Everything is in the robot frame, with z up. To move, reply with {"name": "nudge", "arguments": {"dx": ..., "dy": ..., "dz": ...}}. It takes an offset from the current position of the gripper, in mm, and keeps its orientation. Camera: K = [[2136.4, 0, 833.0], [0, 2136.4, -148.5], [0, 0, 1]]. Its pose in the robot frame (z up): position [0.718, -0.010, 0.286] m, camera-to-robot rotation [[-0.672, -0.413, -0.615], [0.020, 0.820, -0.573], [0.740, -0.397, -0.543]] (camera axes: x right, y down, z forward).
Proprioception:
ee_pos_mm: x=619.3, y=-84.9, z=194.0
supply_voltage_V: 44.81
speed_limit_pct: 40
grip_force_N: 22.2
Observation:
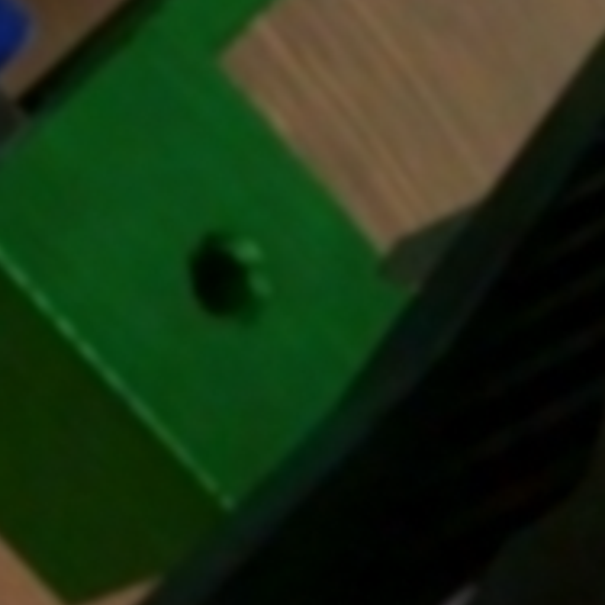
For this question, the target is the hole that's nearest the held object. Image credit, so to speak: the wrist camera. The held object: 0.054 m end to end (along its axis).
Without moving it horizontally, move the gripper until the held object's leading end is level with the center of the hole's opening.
{"name": "nudge", "arguments": {"dx": 0.0, "dy": 0.0, "dz": -8.1}}

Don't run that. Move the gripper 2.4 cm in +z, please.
{"name": "nudge", "arguments": {"dx": 0.0, "dy": 0.0, "dz": 24.0}}
